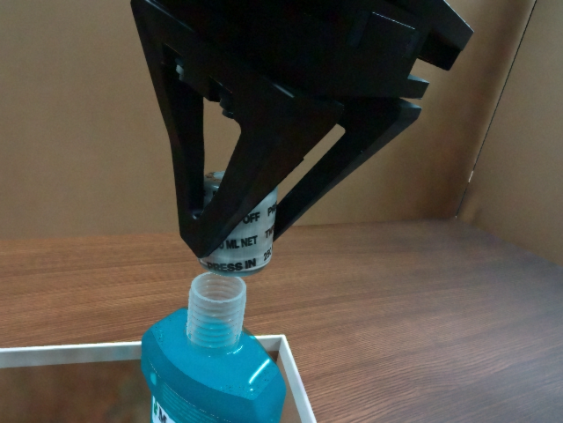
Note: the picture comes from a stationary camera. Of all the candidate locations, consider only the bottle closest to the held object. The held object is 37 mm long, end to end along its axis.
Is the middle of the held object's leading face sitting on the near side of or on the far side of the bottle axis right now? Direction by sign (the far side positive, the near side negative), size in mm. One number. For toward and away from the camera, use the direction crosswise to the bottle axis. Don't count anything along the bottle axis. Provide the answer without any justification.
4.6

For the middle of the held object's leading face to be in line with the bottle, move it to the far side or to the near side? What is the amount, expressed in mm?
4.6 mm to the near side

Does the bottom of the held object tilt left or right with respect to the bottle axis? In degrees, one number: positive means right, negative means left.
2

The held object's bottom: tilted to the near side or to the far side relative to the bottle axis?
near side
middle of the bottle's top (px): [219, 285]
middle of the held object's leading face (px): [233, 260]
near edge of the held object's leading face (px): [231, 278]
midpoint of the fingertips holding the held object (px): [231, 235]
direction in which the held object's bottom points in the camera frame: [-0.12, 0.94, 0.31]
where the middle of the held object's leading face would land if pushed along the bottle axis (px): [230, 280]
